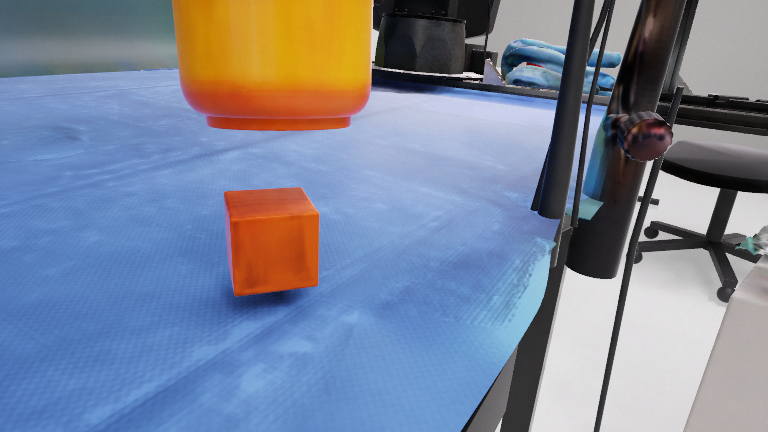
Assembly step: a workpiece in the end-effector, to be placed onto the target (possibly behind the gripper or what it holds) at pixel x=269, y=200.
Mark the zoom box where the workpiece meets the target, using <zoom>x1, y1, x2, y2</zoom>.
<zoom>10, 0, 370, 360</zoom>
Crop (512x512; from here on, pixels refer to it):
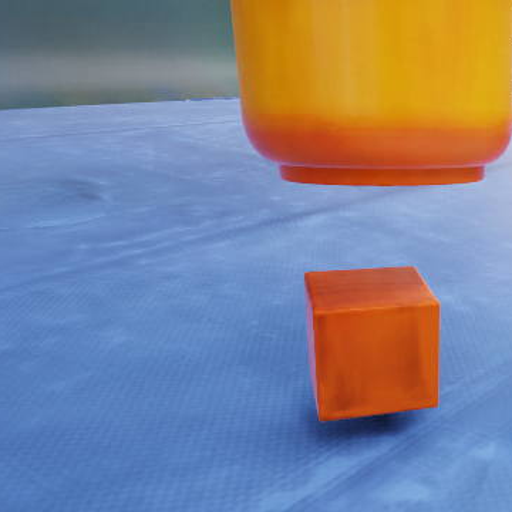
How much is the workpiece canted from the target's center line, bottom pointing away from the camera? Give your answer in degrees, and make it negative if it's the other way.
-7.6
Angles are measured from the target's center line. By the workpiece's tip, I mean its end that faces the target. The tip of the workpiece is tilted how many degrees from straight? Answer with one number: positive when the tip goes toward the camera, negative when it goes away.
+7.6°
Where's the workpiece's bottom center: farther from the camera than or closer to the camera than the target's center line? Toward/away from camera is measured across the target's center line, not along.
Closer
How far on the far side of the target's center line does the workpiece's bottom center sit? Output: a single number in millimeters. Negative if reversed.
-8.1
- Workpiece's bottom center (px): (385, 178)
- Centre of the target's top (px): (369, 285)
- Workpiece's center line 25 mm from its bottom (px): (380, 40)
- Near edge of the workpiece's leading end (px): (386, 186)
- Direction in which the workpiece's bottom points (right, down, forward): [-0.02, 0.97, 0.24]
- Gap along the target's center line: 24.8 mm
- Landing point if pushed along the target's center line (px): (387, 298)
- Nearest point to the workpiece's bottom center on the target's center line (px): (366, 170)
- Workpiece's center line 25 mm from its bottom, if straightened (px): (382, 39)
